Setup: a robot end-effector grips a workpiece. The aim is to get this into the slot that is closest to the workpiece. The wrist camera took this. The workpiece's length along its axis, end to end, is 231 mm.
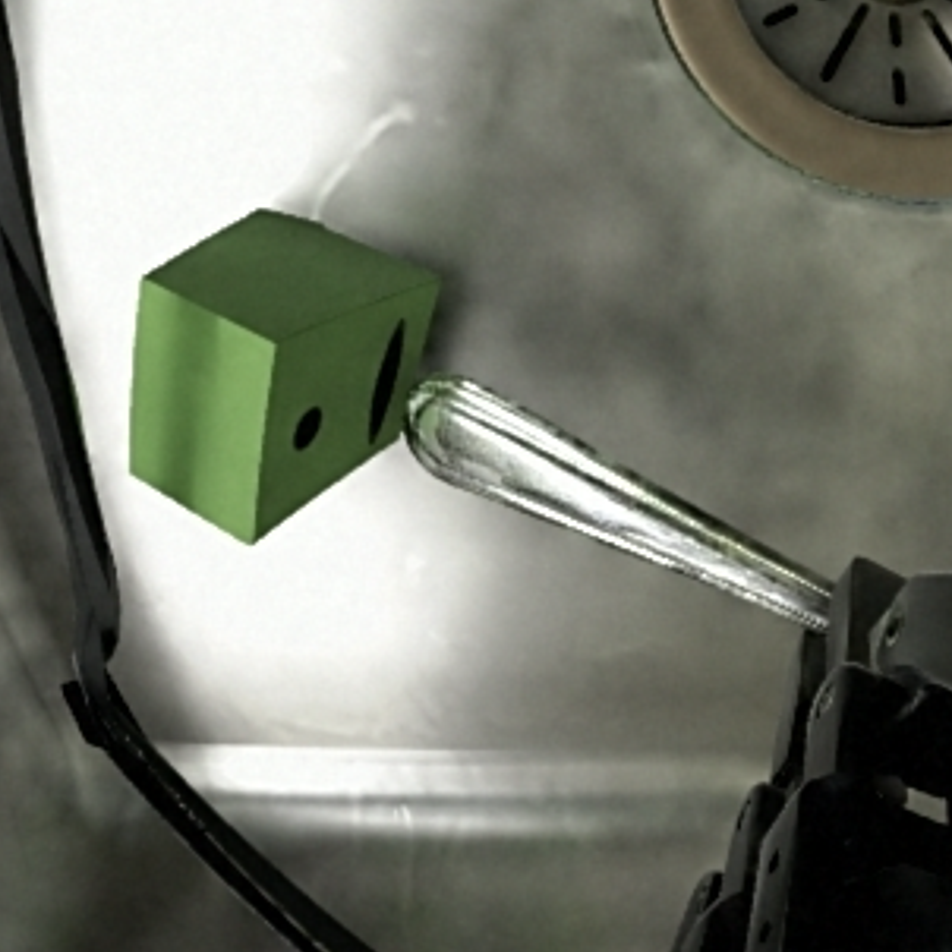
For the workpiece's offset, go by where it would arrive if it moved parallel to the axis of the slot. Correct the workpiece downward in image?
No
